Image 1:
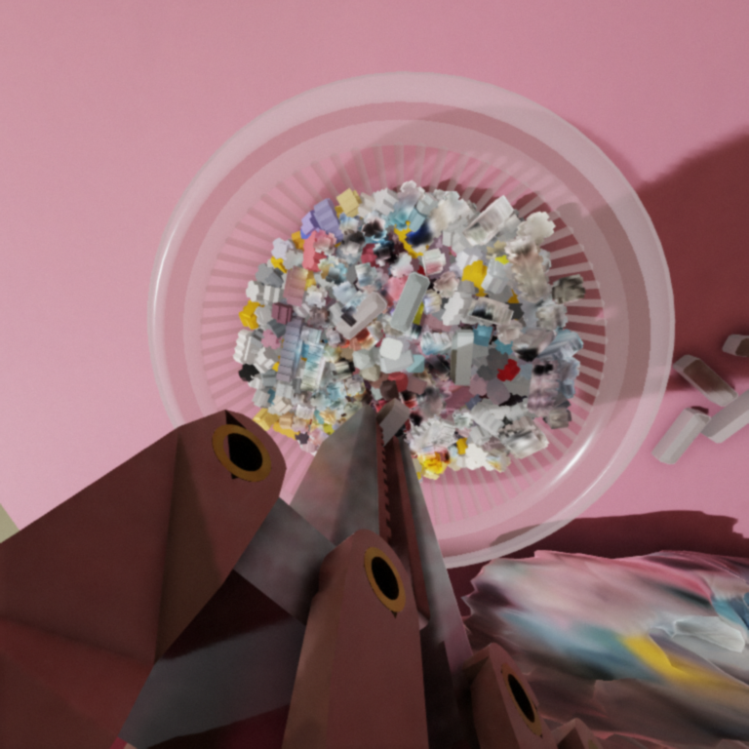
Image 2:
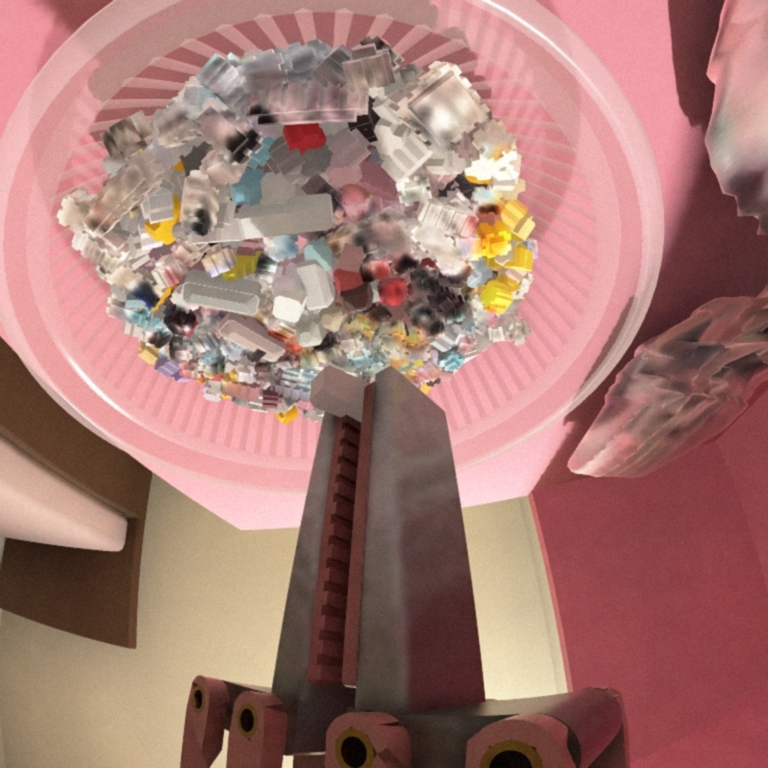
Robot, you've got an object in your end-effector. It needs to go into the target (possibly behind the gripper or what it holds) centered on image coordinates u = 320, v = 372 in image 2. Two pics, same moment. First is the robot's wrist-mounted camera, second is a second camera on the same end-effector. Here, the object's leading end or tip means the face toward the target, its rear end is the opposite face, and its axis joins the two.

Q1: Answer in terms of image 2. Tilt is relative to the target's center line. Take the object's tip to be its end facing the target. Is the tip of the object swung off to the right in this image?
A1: Yes.
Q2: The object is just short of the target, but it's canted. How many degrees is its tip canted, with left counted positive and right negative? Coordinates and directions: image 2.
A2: -4°
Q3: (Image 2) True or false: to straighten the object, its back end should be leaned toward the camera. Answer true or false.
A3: false
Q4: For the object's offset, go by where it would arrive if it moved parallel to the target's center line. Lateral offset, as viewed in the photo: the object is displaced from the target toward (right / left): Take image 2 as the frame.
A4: Right
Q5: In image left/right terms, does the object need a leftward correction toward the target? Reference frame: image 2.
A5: Yes
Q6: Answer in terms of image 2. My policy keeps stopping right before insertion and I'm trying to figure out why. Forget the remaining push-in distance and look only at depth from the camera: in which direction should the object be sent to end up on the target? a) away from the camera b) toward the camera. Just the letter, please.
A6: b
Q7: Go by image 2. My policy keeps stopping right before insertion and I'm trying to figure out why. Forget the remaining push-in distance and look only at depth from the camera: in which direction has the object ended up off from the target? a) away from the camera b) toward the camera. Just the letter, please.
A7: a
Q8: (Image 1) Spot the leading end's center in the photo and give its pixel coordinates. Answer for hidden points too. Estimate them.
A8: (381, 423)
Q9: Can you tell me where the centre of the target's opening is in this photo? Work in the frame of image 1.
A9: (386, 395)
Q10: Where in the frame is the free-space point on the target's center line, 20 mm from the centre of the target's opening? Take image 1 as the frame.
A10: (379, 428)
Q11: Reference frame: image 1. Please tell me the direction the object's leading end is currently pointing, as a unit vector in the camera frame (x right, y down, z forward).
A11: [0.07, -0.31, 0.95]
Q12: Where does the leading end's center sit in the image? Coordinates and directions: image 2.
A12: (357, 388)
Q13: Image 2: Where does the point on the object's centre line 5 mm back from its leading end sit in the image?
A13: (357, 407)
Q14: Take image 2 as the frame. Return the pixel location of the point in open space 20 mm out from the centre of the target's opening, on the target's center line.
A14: (320, 454)
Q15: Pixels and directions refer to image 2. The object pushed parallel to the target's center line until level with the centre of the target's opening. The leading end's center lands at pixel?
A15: (356, 373)
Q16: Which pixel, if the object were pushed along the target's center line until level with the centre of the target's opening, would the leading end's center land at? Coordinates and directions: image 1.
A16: (382, 417)
